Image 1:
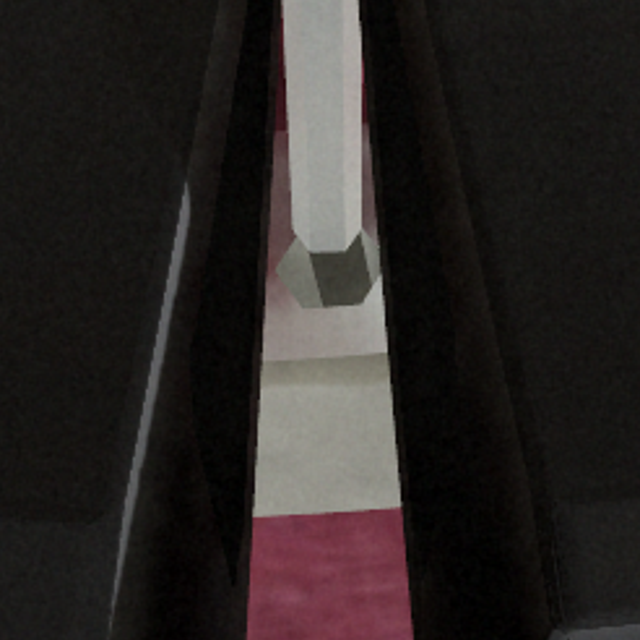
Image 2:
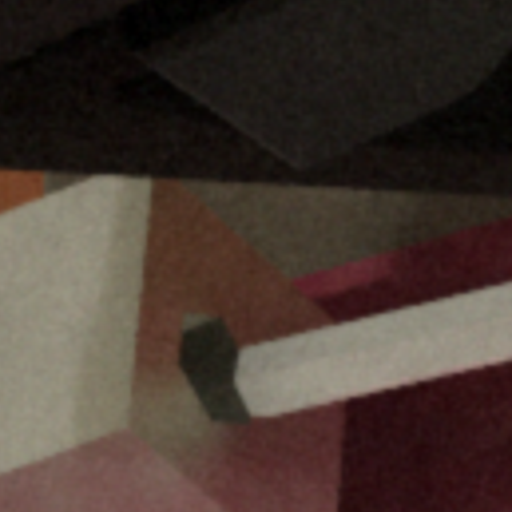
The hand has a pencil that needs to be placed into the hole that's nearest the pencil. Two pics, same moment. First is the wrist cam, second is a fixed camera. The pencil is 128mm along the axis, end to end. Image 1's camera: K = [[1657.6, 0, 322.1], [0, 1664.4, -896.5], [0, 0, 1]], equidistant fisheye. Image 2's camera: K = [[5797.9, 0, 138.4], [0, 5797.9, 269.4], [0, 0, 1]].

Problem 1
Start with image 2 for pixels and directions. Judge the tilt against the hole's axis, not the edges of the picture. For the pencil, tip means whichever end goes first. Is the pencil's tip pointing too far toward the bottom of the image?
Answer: No
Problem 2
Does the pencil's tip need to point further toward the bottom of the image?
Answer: Yes
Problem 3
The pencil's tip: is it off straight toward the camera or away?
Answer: Away, by 4.0°.
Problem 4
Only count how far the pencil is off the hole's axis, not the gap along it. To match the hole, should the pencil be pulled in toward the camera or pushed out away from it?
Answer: Pulled in
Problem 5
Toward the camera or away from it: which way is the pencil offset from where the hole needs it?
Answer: Away
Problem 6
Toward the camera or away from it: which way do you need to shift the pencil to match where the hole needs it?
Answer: Toward
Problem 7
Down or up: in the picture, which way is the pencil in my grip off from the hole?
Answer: down
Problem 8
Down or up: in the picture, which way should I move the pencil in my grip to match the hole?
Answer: up
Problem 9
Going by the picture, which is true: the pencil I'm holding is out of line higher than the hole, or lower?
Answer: lower
